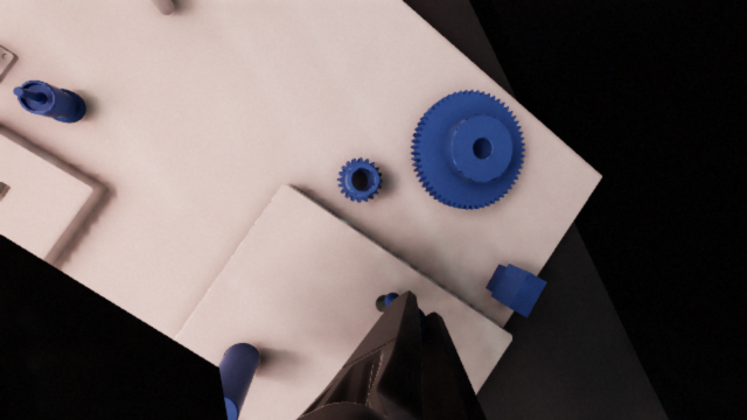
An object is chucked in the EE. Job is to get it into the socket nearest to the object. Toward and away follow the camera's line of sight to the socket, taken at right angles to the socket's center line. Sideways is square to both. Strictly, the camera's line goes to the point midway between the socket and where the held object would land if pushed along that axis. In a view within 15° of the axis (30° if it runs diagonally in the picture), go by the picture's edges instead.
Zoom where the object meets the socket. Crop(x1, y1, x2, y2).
crop(340, 240, 460, 360)
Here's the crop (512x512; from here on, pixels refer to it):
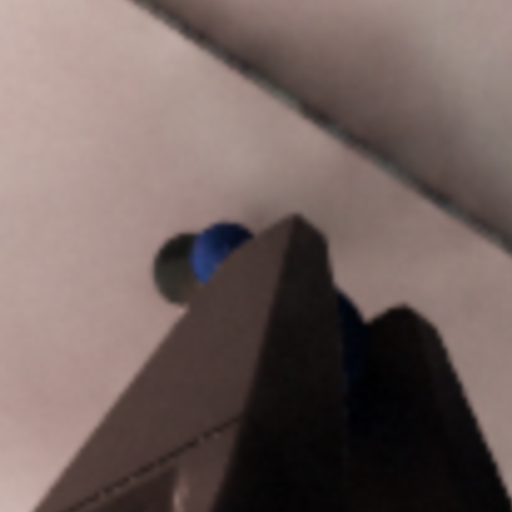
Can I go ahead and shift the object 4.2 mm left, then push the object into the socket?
No. Swing the object's rear end 5 deg left, pivoting on its leading end. Then make that move, and guide it straight in.
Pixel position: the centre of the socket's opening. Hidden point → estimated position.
x=190, y=269
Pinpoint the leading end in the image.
x=222, y=253
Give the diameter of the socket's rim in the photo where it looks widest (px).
77 px
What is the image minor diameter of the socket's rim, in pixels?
70 px
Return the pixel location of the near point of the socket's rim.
x=173, y=238
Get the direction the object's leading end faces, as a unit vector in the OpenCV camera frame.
[-0.23, -0.04, 0.97]
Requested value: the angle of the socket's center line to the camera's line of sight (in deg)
25 deg
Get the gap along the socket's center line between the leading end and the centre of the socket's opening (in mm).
1.5 mm
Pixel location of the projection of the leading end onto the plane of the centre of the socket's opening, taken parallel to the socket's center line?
x=219, y=248
